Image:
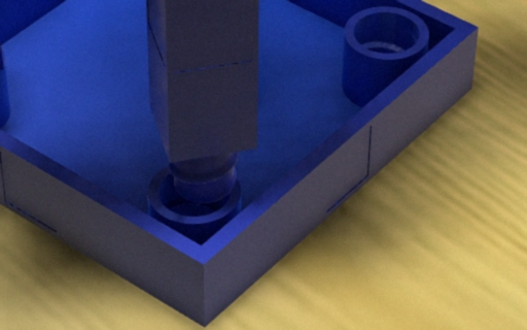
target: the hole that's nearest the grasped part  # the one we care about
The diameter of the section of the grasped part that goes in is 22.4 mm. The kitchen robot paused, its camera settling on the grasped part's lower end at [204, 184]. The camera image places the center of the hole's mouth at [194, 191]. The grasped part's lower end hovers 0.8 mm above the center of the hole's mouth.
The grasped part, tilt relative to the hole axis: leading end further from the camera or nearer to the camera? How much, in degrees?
nearer, 1.3 degrees

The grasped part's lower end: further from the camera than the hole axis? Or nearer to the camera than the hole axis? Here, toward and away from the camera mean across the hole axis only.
further

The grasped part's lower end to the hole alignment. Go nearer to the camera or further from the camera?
nearer

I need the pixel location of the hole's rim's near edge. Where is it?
[194, 216]

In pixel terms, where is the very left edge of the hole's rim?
[157, 192]

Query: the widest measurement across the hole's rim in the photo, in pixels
72 px

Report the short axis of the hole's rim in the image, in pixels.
50 px

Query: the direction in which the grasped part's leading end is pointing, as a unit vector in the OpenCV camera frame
[-0.01, 0.75, 0.66]

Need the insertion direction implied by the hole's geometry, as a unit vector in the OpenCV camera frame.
[-0.01, 0.74, 0.67]

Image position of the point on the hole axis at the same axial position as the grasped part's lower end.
[194, 189]

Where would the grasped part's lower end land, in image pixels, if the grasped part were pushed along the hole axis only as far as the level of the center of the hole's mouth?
[204, 186]
